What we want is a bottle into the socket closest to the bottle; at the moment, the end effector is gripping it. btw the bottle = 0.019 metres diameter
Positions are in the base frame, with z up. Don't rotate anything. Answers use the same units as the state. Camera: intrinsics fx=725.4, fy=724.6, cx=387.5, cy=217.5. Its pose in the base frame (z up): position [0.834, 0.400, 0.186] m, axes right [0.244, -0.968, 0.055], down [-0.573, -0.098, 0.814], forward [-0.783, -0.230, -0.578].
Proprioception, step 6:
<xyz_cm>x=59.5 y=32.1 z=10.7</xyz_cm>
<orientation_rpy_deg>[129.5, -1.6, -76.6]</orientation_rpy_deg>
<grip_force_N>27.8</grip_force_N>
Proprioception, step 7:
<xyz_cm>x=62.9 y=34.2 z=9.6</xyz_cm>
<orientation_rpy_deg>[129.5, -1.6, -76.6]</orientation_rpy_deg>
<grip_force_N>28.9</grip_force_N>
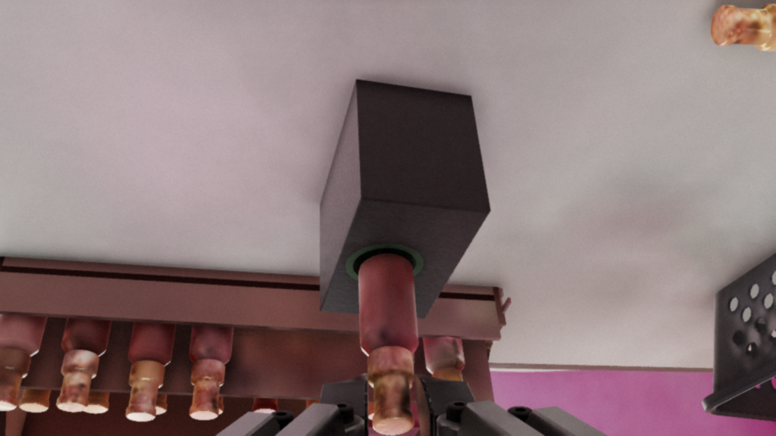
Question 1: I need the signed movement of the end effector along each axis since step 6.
x=3.4 y=2.1 z=-1.1
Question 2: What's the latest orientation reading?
[129.5, -1.6, -76.6]
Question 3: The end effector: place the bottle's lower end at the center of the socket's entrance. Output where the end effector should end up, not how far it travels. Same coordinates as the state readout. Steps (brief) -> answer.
Now at x=62.9 y=34.2 z=9.6
Move by x=-0.2 y=0.0 z=-0.2
x: 62.9 - 0.2 = 62.7
y: 34.2 + 0.0 = 34.2
z: 9.6 - 0.2 = 9.4
Final answer: x=62.7 y=34.2 z=9.4
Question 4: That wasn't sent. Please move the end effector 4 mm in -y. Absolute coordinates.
x=62.9 y=33.8 z=9.6
